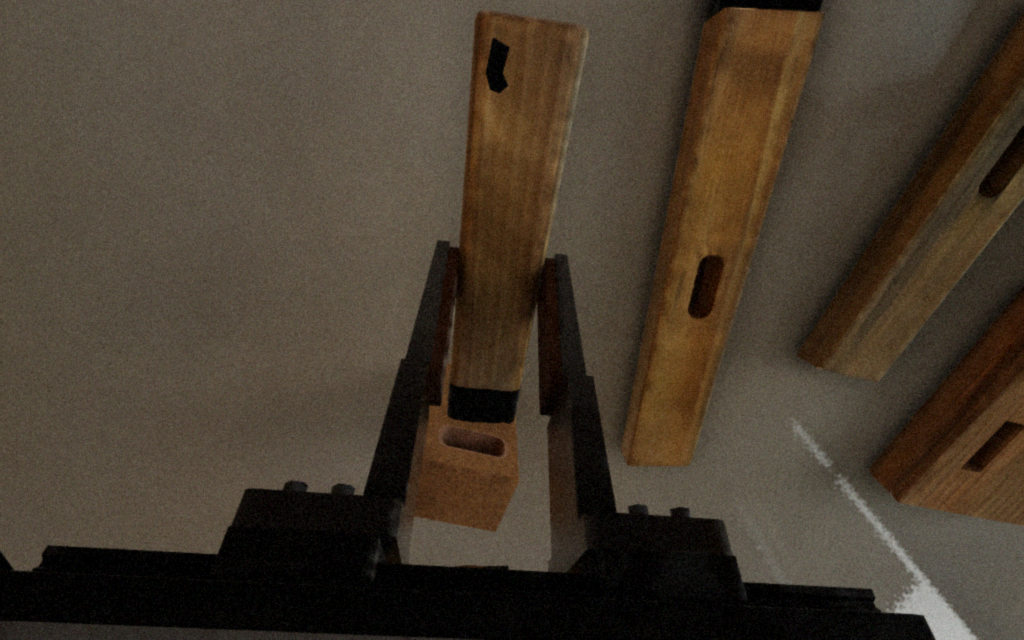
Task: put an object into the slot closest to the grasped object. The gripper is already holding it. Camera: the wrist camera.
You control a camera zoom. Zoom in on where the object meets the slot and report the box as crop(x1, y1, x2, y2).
crop(290, 160, 710, 580)
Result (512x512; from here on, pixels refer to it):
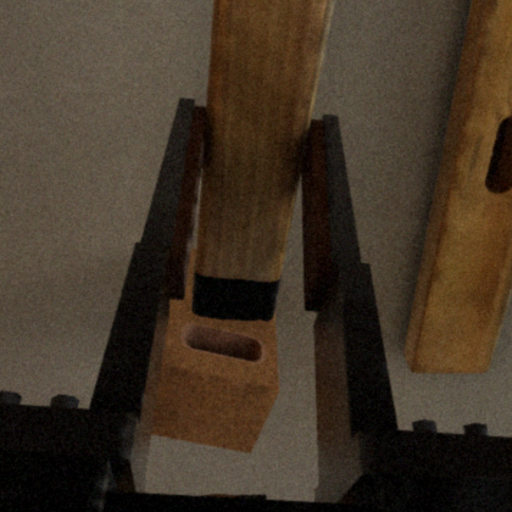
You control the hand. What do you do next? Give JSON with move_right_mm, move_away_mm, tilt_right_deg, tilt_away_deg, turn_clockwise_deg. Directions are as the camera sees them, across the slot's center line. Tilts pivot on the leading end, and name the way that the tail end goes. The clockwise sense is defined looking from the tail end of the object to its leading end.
{"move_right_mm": 1.1, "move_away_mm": 6.5, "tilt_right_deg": 9, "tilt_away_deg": 10, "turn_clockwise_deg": 1}
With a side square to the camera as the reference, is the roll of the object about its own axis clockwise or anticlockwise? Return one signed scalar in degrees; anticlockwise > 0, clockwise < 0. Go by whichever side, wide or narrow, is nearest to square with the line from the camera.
3.6
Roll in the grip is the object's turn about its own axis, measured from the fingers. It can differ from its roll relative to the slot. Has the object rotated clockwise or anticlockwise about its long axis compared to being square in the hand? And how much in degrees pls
Anticlockwise, 0.4 deg
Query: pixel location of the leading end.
[233, 309]
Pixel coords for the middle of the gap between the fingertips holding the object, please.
[256, 133]
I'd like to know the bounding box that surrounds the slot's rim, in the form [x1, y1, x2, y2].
[185, 325, 261, 361]
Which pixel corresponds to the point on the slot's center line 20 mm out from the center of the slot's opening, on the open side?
[240, 299]
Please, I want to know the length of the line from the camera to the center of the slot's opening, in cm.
20.6 cm
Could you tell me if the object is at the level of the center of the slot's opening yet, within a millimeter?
No
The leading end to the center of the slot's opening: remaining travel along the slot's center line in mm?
20 mm
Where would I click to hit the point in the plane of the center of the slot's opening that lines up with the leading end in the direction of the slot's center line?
[216, 354]
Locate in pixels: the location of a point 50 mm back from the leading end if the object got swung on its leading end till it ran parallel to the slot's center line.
[282, 177]
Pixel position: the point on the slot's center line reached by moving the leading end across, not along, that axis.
[240, 298]
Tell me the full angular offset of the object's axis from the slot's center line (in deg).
13.6 deg
